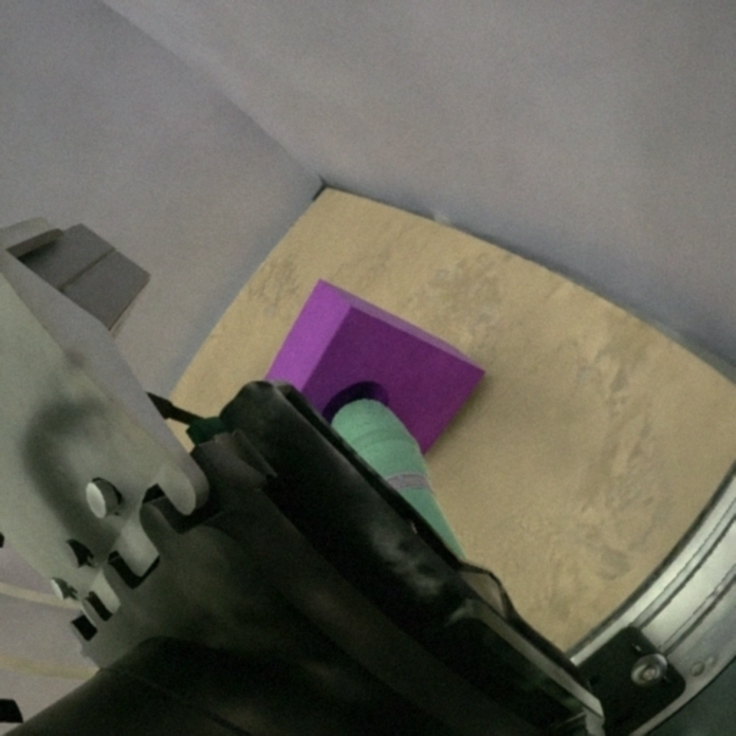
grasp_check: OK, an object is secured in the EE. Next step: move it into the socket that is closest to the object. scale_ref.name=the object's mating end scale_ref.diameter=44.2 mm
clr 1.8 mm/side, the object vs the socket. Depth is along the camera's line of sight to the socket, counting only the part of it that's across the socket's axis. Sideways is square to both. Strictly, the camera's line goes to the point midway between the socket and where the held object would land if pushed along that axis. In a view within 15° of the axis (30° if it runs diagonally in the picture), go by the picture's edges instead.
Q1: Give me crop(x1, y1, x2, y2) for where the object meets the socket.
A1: crop(290, 350, 440, 500)
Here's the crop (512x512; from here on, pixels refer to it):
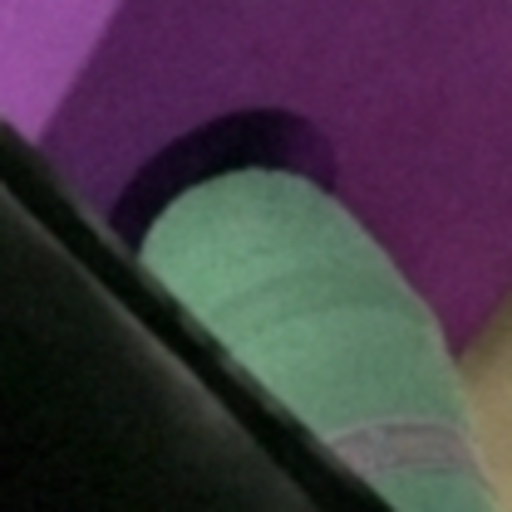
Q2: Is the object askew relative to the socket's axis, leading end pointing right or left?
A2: Right
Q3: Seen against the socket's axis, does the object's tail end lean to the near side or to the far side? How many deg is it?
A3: 10° to the near side
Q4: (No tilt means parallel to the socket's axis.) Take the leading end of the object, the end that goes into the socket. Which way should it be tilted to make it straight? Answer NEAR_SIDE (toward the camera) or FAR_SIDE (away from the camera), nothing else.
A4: NEAR_SIDE
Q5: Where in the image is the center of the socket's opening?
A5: (223, 218)
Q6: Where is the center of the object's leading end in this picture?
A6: (235, 242)
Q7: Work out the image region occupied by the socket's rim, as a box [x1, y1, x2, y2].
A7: [100, 108, 337, 317]
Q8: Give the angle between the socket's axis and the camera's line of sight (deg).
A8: 51
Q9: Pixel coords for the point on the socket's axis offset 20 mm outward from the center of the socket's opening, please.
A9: (279, 290)
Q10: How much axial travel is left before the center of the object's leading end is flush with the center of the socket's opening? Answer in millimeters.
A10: 6.2 mm
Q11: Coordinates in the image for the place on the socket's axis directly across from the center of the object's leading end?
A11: (239, 239)
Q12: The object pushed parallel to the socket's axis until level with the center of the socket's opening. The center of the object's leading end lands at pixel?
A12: (218, 220)
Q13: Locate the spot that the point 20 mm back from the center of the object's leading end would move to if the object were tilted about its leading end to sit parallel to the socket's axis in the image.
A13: (292, 317)
